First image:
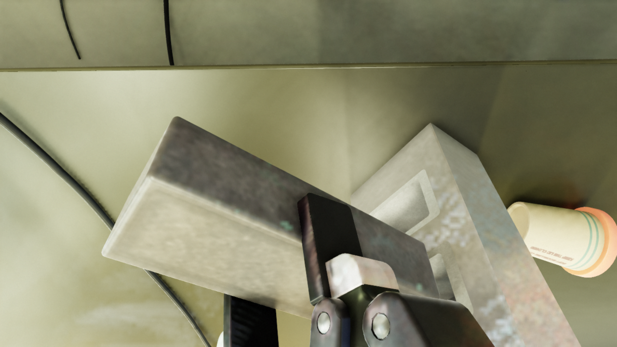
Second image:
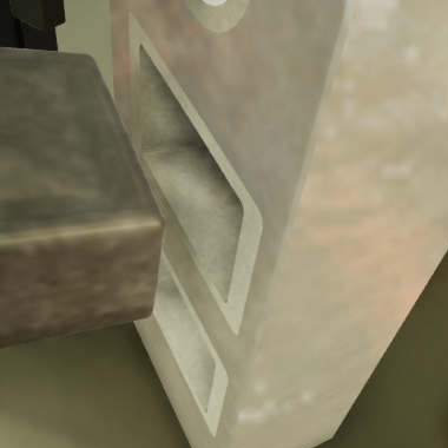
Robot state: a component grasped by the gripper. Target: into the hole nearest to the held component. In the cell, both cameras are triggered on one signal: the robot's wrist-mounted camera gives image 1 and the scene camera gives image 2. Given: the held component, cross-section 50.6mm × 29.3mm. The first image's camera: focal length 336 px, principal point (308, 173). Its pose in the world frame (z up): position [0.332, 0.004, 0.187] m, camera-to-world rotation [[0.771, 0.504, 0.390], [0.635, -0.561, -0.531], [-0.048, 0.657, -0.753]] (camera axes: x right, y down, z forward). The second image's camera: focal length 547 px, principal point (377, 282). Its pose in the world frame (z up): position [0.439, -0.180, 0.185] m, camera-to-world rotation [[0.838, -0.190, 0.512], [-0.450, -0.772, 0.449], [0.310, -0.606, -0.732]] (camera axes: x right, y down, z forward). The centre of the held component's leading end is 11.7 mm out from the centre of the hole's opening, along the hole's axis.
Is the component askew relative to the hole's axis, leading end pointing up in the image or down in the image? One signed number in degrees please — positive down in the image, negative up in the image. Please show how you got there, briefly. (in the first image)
Leading end at (392, 290)
50 mm back along its center line: (312, 257)
If it were straight, that would be at (308, 253)
The difference has a component of 2.8 px down in the image
At about 2.35 px/mm, that's 2.8 / 2.35 = 1.2 mm
Its rear end leans asin(1.2 / 50) = 1° that way, so its leading end points up in the image
=> -1
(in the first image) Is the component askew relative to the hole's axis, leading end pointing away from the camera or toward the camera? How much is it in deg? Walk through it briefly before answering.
If it were straight, the component would be seen about 50° from end-on
It's seen about 45° from end-on
Its rear end leans 50 - 45 = 5° toward the camera, so its leading end points away from the camera
=> 5 degrees away
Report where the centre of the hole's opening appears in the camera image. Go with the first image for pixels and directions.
(408, 301)
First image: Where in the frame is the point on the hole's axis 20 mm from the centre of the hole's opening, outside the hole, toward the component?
(378, 288)
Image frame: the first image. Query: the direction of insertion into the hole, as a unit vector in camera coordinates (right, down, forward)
[0.83, 0.44, 0.33]
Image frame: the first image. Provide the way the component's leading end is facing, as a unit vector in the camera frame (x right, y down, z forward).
[0.80, 0.43, 0.43]
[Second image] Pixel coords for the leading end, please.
(124, 184)
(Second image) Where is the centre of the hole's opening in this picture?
(183, 174)
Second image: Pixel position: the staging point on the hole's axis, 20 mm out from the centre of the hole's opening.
(83, 190)
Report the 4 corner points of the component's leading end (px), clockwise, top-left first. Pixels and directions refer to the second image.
(94, 50), (171, 222), (155, 319), (92, 157)
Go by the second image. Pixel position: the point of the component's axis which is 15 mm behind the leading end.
(41, 189)
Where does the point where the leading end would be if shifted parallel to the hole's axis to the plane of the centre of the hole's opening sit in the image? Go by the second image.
(180, 175)
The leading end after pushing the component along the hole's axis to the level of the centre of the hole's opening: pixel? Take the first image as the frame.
(410, 297)
